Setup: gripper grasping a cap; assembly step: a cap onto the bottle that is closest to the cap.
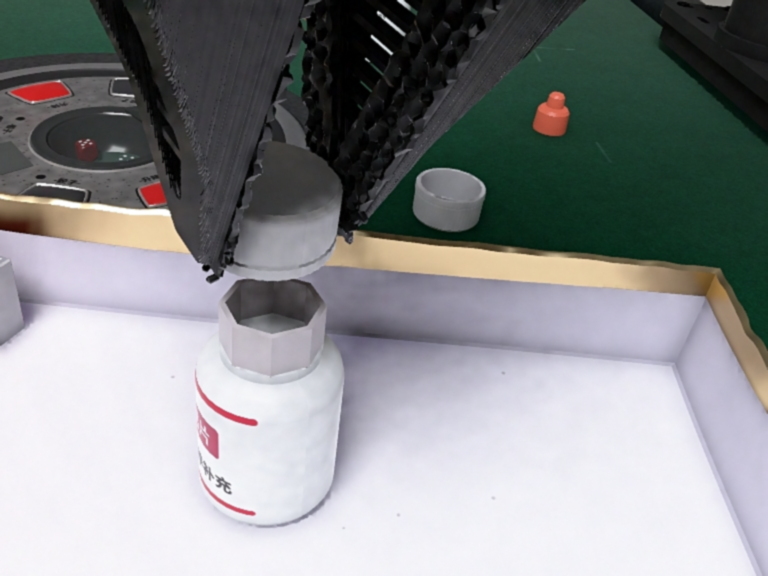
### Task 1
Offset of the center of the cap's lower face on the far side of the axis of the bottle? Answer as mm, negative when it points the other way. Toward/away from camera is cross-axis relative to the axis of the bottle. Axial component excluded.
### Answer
-1.3
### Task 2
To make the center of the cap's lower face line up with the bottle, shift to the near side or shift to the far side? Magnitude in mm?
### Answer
1.3 mm to the far side
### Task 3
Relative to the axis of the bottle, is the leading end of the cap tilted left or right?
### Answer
Left
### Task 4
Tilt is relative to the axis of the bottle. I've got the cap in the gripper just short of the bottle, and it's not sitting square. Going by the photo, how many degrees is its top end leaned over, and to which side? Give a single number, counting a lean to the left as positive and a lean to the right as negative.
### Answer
-3.2°
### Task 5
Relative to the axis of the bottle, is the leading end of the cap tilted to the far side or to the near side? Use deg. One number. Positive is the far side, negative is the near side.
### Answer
+4.6
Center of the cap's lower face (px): (265, 236)
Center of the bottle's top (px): (273, 303)
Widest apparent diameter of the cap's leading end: 143 px
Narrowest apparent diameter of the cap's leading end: 85 px
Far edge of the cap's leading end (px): (267, 197)
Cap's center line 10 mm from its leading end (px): (269, 197)
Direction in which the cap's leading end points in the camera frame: [-0.18, 0.75, 0.63]
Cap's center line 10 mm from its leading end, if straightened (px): (266, 195)
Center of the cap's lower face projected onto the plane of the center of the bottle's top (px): (263, 307)
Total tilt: 5.6°
